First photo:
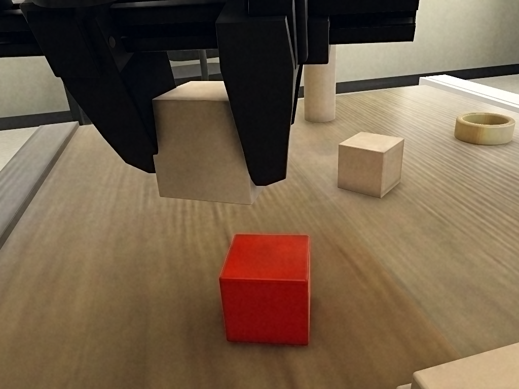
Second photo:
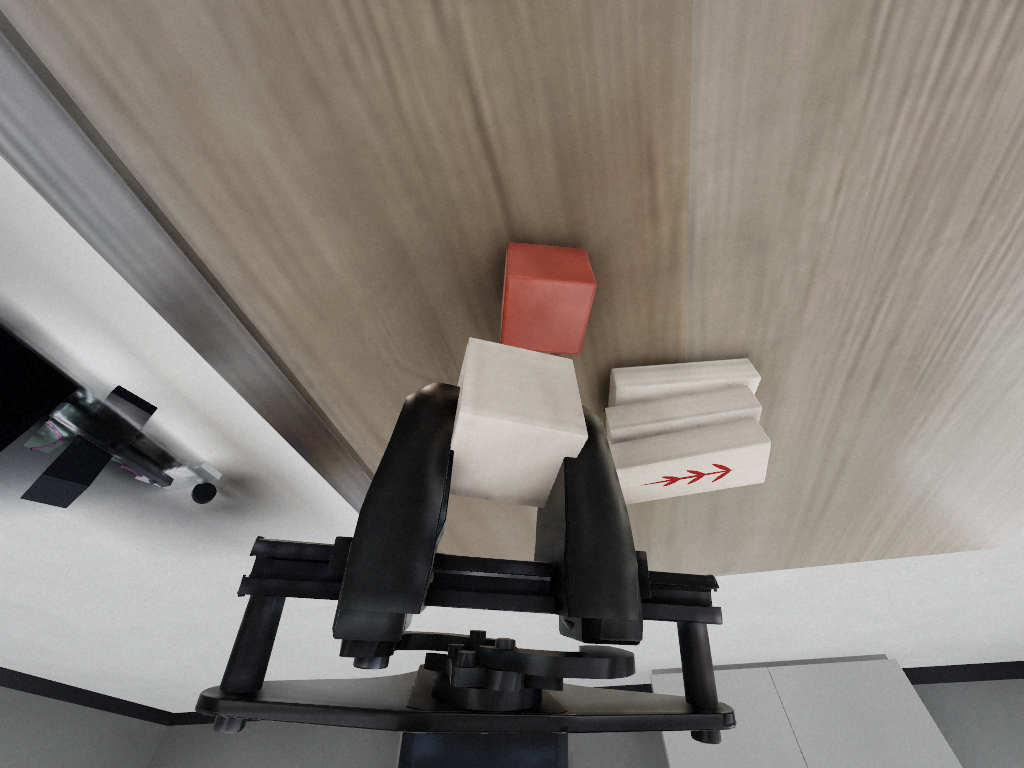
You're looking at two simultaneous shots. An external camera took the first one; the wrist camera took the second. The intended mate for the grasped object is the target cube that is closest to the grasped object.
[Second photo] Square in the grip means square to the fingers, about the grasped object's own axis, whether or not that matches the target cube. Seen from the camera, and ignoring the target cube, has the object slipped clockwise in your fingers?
Yes
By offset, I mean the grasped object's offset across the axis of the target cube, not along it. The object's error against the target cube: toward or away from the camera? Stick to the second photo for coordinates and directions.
Away
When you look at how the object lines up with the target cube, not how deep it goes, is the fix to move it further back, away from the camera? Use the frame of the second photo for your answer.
No
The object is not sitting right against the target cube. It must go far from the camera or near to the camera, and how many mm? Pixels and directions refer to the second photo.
Near to the camera, by 3.4 mm.
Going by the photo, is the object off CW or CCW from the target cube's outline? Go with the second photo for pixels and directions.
It's off 10° CW.
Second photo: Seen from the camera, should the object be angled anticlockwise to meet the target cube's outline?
Yes
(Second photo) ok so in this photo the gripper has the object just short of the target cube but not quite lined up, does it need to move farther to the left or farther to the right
farther to the right
